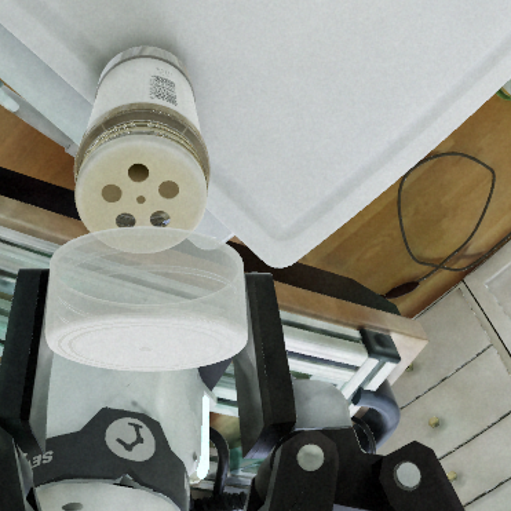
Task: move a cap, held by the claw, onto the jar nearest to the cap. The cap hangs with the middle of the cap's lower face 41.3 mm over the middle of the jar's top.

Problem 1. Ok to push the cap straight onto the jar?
No. Swing the cap's tail end 29.4 degrees nearer to the camera, pivoting on its leading end. Shift the cap 2 mm to the left and 5 mm further from the camera. Then guide it straight on.
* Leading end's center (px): x=146, y=271
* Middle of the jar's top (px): x=141, y=200
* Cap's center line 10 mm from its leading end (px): x=146, y=313
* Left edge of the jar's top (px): x=74, y=199
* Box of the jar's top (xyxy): [74, 138, 206, 254]
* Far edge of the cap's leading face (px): x=144, y=305
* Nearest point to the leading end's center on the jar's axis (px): x=138, y=287
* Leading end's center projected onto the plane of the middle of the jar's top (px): x=147, y=186
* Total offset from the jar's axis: 5 mm
